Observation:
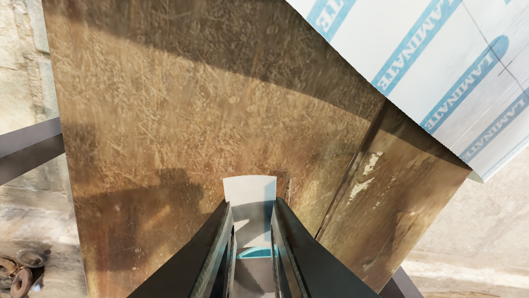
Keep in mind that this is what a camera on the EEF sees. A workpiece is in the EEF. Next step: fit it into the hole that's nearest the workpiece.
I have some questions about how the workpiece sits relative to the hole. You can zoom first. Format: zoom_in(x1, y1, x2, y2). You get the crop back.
zoom_in(160, 128, 330, 298)
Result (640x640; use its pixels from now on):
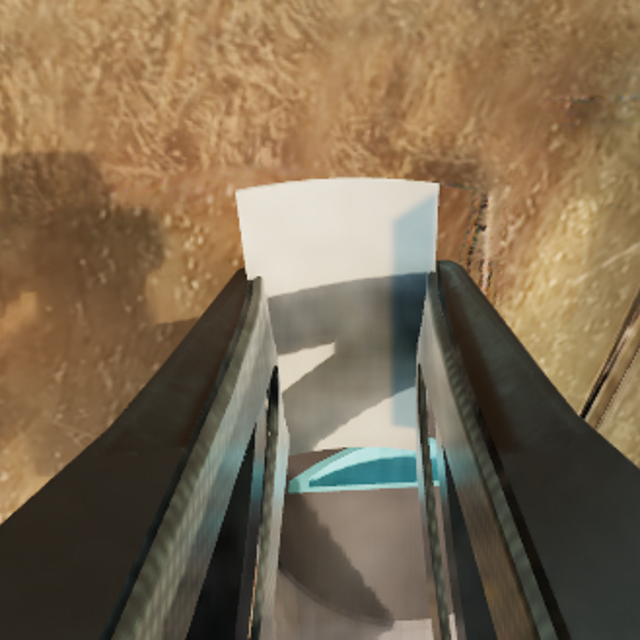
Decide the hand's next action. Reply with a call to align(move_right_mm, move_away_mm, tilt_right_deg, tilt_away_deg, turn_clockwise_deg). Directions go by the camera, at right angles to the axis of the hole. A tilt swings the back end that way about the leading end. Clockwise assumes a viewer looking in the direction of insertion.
align(7.8, 0.6, 0, 6, 0)
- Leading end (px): [349, 450]
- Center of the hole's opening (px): [402, 461]
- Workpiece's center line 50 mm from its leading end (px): [337, 183]
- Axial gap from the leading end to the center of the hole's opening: 3.2 mm
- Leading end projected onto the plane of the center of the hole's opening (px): [350, 465]
